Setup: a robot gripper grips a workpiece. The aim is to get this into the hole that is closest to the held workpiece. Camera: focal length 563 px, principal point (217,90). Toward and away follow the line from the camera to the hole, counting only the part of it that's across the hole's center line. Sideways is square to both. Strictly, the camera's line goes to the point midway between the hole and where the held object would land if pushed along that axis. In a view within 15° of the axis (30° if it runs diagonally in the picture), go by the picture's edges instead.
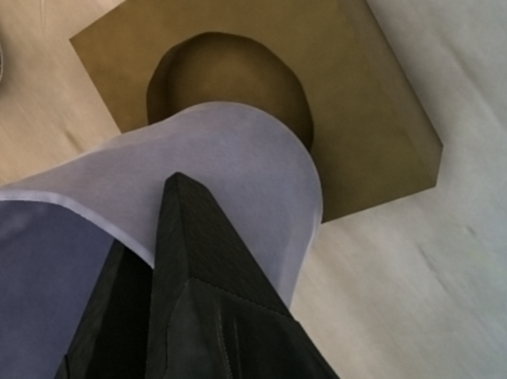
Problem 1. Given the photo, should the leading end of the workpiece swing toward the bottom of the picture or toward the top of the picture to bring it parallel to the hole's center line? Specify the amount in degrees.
1° up
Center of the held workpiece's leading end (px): (235,186)
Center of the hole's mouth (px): (224,121)
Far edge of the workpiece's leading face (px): (183,232)
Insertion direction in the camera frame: [0.41, -0.27, 0.87]
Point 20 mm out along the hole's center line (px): (202,139)
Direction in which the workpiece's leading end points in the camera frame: [0.43, -0.25, 0.87]
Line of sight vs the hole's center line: 31°
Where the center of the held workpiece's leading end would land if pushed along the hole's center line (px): (247,173)
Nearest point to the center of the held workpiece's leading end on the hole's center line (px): (210,132)
